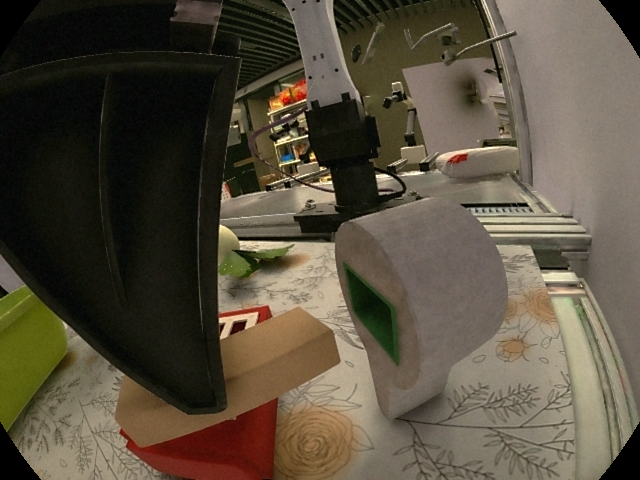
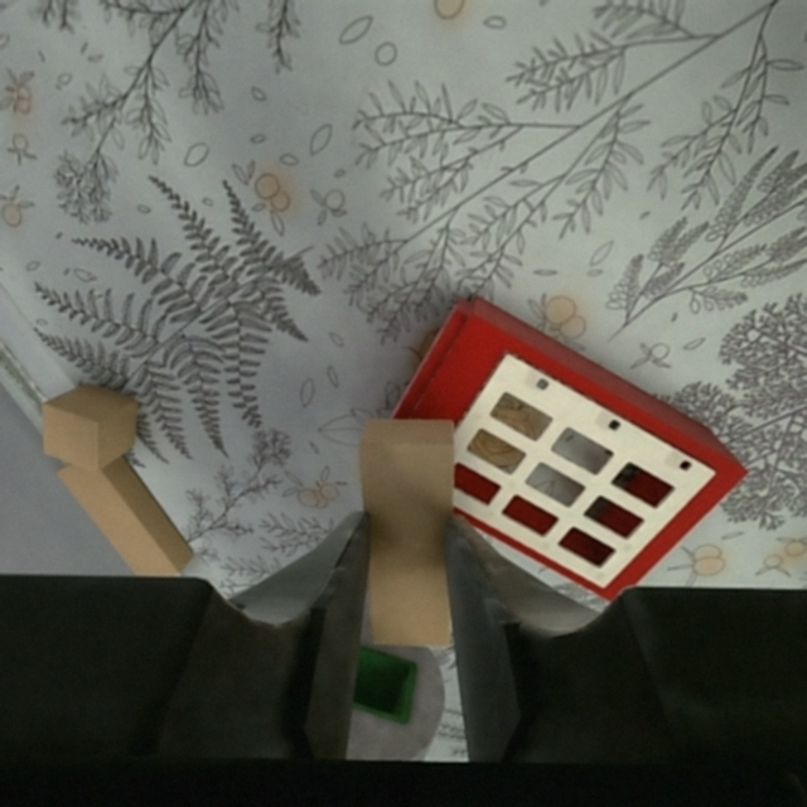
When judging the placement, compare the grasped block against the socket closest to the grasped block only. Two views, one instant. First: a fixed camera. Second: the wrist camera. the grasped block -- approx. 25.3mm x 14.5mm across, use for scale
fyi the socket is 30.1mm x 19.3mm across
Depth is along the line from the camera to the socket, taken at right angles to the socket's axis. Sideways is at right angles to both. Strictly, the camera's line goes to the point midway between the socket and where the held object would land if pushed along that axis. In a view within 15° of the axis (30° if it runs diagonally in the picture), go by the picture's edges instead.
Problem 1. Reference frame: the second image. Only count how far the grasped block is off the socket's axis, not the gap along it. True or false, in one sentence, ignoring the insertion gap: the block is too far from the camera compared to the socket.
True, it is too far from the camera.

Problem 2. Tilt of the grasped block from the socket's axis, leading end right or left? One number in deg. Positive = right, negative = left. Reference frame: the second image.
+15

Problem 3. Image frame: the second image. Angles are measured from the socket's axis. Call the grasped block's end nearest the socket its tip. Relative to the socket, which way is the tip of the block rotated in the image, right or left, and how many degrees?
Right, 15 degrees

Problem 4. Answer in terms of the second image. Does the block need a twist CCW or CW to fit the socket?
It needs a 5° twist CW.

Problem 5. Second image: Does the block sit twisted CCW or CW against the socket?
It sits twisted 5° CCW.

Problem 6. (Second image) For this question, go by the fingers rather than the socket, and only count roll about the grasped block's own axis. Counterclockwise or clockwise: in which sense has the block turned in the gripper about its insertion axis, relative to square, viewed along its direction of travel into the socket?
Clockwise

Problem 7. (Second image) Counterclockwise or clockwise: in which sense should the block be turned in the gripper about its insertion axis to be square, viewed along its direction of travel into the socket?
Counterclockwise

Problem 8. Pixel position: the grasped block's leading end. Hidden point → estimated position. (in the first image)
(319, 332)

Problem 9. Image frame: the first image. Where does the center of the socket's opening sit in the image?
(368, 310)

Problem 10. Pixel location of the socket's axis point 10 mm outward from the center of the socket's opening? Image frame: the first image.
(339, 321)

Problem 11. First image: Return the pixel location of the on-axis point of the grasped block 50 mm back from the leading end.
(190, 389)

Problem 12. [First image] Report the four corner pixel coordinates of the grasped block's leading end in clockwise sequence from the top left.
(299, 304), (334, 329), (342, 363), (308, 334)

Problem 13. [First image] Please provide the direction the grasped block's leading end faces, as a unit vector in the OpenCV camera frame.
[0.84, -0.31, 0.45]

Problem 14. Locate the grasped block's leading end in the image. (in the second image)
(411, 628)

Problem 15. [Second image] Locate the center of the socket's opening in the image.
(362, 676)

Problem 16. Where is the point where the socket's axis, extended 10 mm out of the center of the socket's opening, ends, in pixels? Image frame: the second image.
(368, 655)

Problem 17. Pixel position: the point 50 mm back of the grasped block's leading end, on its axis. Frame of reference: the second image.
(409, 505)

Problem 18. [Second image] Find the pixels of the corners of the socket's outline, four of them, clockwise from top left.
(327, 638), (410, 665), (401, 717), (309, 687)

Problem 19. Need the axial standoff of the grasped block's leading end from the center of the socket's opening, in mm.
15.6 mm

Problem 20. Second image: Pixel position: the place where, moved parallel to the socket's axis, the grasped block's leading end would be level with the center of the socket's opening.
(400, 660)

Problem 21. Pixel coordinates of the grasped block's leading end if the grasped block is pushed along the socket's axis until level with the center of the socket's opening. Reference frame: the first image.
(358, 317)

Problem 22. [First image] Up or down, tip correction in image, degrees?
Down 7°

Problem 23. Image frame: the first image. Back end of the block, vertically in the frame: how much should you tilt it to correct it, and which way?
7°, up

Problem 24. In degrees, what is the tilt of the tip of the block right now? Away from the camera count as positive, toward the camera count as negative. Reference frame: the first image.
+13°

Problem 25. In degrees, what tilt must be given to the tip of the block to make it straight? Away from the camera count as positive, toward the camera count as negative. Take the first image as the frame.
-13°
